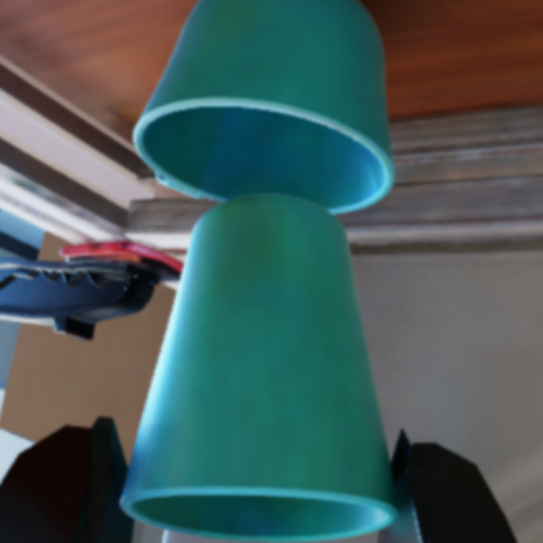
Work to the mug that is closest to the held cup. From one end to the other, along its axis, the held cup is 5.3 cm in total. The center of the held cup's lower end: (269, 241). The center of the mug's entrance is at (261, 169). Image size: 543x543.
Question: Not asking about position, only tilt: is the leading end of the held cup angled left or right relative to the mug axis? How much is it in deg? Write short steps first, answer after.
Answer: Leading end at (269, 241)
50 mm back along its center line: (259, 502)
If it were straight, that would be at (223, 502)
The difference has a component of 30.6 px right
At about 6.06 px/mm, that's 30.6 / 6.06 = 5.0 mm
Its rear end leans asin(5.0 / 50) = 6° that way, so its leading end points left
Answer: Left, 6°

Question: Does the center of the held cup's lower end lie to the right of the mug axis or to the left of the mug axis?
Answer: Right

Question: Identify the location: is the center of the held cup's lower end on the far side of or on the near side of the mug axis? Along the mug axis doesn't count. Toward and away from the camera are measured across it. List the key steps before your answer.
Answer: Leading end at (269, 241), mug at (261, 169)
Gap along the axis ≈ 19.4 mm
Pushed straight in, it lands at (285, 150)
Its miss has a component of 22.4 px to the near side
Scale that way ≈ 1.9 px/mm
Offset = 22.4 / 1.9 = 11.8 mm
Answer: Near side

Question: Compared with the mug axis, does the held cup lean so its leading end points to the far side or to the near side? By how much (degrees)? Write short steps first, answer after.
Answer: If it were straight, the held cup would be seen about 74° from end-on
It's seen about 54° from end-on
Its rear end leans 74 - 54 = 20° to the near side, so its leading end points to the far side
Answer: Far side, 20°

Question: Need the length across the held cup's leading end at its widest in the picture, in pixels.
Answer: 156 px

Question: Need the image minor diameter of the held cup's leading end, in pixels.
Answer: 91 px

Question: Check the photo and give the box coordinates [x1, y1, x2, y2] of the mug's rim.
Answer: [140, 107, 385, 213]

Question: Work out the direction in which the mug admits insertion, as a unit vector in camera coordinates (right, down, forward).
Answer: [0.17, -0.91, 0.38]

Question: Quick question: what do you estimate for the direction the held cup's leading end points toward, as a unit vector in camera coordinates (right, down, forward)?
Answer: [0.04, -0.74, 0.67]

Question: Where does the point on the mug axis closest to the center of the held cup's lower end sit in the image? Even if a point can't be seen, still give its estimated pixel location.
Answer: (246, 253)
